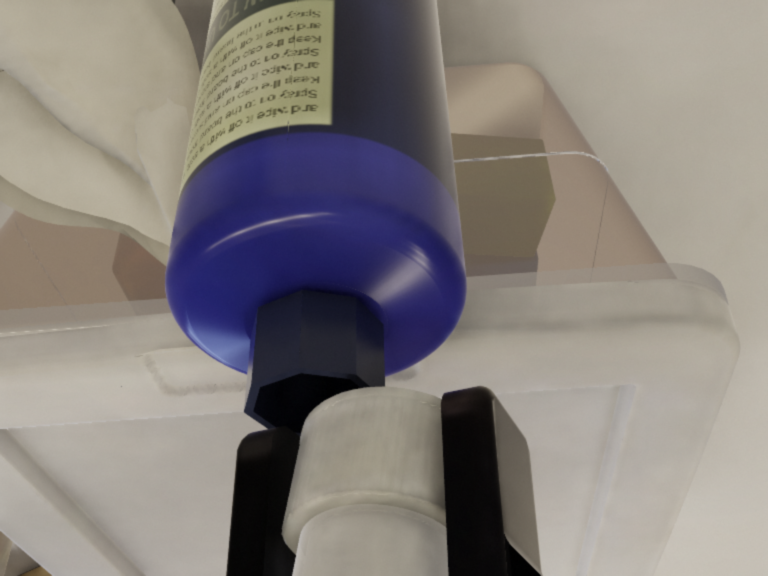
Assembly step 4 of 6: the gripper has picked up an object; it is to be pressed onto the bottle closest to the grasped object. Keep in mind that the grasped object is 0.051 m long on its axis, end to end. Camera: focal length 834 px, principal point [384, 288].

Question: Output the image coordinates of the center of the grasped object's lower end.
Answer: [393, 446]
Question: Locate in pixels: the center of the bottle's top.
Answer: [314, 406]
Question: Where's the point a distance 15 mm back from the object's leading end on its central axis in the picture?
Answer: [382, 535]
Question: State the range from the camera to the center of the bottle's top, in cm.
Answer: 13.1 cm
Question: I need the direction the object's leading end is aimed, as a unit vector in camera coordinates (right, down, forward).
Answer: [0.10, -0.67, 0.73]
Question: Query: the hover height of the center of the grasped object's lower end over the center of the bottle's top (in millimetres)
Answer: 7 mm
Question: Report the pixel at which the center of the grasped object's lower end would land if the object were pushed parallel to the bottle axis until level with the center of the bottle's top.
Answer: [391, 405]
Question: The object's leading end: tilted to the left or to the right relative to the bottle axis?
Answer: right
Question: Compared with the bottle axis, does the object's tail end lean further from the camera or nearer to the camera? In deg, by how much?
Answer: nearer, 8.9°
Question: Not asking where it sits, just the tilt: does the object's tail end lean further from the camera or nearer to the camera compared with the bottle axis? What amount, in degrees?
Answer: nearer, 8.9°
